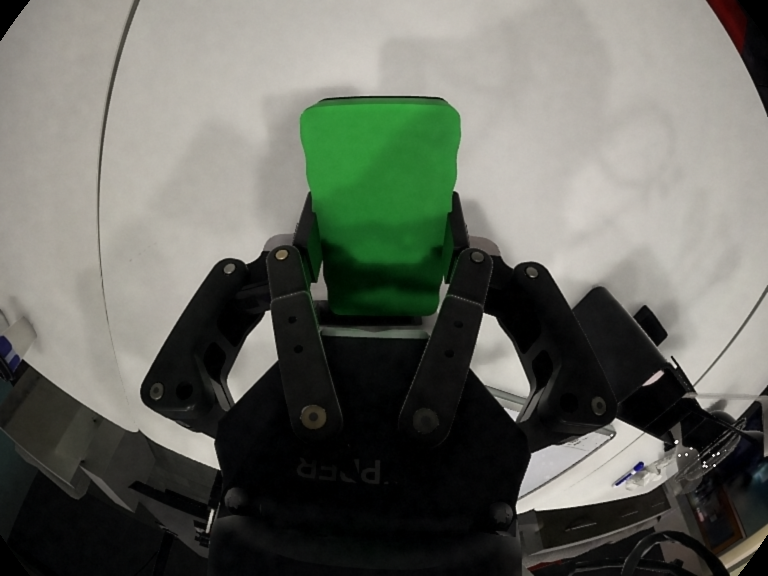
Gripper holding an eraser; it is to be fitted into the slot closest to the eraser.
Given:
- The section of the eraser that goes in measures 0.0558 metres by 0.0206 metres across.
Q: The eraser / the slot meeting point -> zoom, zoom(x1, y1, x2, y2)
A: zoom(250, 50, 570, 370)
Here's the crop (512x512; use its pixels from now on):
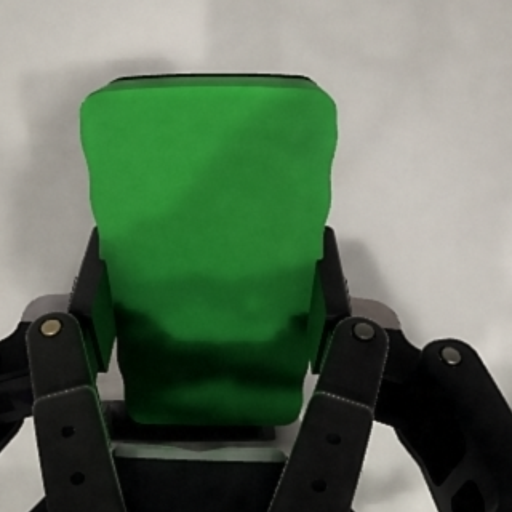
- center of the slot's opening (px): x=179, y=419
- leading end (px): x=214, y=405
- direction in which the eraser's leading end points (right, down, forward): [0.01, 0.73, 0.68]
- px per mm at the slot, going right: 2.8
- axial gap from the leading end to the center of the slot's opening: 9 mm
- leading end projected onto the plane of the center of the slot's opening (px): x=214, y=425
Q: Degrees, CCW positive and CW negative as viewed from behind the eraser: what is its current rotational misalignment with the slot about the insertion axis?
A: -2.1°
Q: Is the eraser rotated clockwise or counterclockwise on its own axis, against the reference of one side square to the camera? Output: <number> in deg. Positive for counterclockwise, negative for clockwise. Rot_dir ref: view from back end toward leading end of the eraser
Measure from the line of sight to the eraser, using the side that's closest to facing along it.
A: -2.2
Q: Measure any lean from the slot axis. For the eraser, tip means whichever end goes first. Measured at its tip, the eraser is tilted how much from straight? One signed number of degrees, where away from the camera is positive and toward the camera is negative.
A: +11.1°
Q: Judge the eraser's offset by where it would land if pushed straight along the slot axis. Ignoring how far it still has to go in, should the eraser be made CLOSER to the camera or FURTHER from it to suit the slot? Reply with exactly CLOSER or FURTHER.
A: FURTHER
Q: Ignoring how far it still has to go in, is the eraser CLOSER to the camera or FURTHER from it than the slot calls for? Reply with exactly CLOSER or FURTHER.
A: CLOSER
